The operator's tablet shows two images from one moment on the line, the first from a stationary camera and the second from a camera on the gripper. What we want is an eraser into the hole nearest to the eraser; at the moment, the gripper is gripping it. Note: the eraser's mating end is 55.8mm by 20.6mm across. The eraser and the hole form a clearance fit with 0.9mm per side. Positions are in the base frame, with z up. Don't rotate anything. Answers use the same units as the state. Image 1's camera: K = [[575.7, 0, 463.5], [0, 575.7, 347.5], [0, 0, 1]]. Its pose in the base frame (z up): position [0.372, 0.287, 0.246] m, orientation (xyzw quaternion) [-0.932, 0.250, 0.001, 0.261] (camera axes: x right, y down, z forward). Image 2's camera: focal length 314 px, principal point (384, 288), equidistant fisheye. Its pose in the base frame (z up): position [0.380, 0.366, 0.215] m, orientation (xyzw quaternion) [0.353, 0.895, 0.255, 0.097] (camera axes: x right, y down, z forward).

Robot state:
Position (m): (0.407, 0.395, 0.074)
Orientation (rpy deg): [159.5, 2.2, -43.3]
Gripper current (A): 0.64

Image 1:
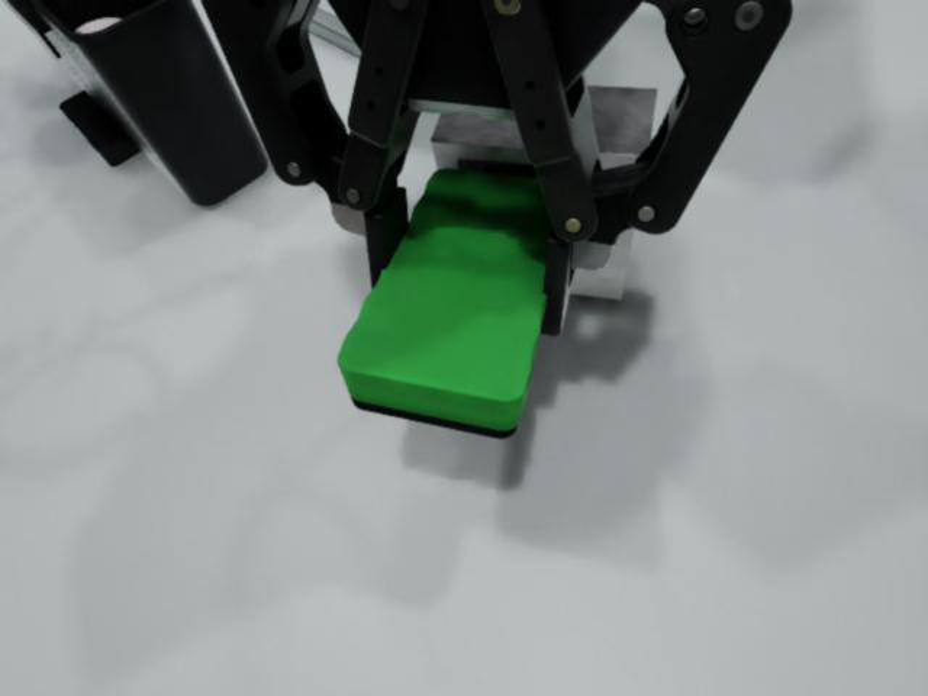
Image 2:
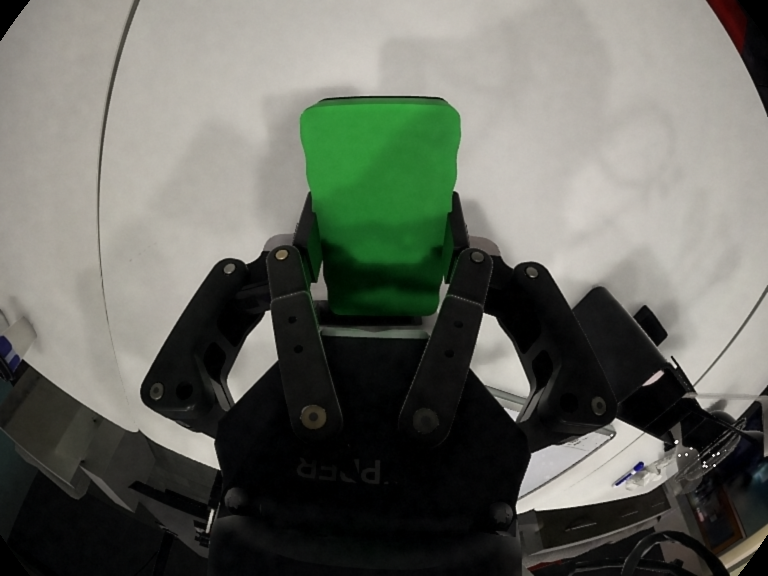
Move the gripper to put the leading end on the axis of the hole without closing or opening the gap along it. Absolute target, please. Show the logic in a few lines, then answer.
Now at (0.407, 0.395, 0.074)
Move by (0.009, -0.008, -0.004)
x: 0.407 + 0.009 = 0.416
y: 0.395 - 0.008 = 0.387
z: 0.074 - 0.004 = 0.070
Final answer: (0.416, 0.387, 0.070)
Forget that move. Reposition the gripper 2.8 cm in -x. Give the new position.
(0.379, 0.395, 0.074)
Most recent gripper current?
0.64 A
